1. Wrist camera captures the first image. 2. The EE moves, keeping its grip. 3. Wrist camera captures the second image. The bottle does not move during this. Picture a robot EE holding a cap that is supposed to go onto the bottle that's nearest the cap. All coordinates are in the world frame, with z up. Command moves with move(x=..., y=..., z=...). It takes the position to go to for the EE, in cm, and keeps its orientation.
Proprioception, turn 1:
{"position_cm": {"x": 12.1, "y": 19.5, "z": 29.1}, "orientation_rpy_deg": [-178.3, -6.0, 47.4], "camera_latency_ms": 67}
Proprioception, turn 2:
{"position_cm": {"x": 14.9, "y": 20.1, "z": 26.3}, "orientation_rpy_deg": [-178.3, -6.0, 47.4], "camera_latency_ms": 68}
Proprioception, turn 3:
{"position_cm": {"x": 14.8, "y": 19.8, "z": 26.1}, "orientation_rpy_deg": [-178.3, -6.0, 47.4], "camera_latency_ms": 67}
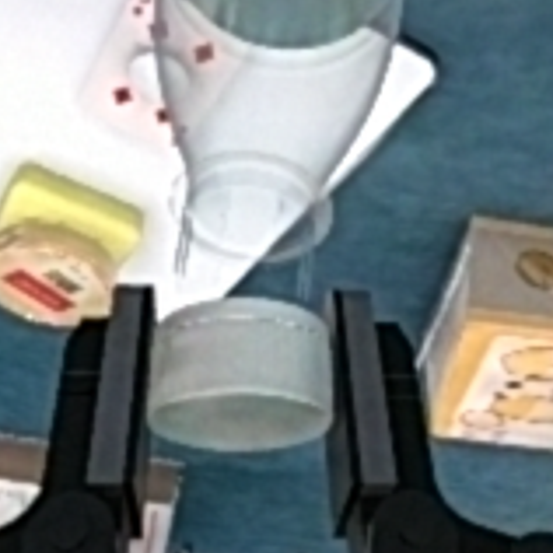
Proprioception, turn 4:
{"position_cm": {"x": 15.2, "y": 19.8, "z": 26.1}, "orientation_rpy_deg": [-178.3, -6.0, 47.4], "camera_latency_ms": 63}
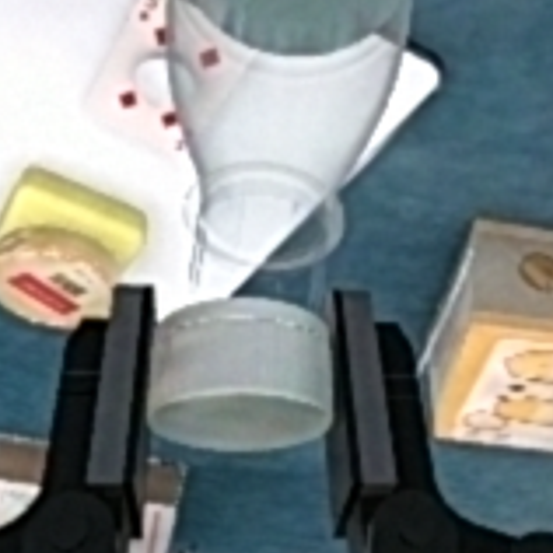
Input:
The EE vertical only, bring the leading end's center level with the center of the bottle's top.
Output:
move(x=15.2, y=19.8, z=25.4)
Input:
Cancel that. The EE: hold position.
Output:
move(x=15.2, y=19.8, z=26.1)
